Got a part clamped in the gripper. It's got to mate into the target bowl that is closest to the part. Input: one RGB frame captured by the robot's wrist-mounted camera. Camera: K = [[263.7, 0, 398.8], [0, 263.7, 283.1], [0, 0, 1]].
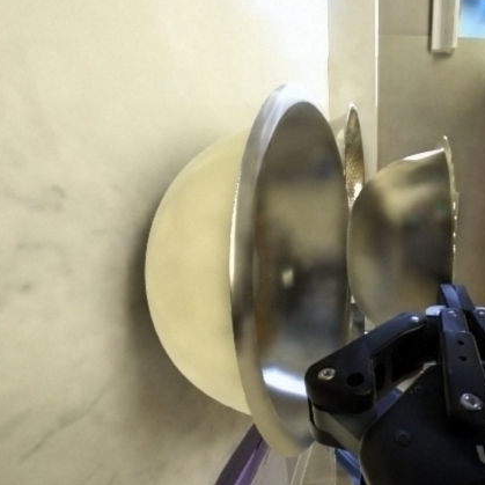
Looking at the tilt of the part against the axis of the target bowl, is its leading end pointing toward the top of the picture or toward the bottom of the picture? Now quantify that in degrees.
0.2° up

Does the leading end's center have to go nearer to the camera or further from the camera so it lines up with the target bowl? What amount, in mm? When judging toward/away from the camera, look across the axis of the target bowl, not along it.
Unclear from this view: probably between 13.0 mm nearer and 2.0 mm further. I'd look again from closer, or from another side.
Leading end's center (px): (354, 251)
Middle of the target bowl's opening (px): (318, 274)
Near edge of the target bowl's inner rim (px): (239, 285)
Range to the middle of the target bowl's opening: 25.8 cm
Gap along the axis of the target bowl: 32.1 mm
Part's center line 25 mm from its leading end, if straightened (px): (380, 252)
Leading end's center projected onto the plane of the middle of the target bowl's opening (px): (321, 251)
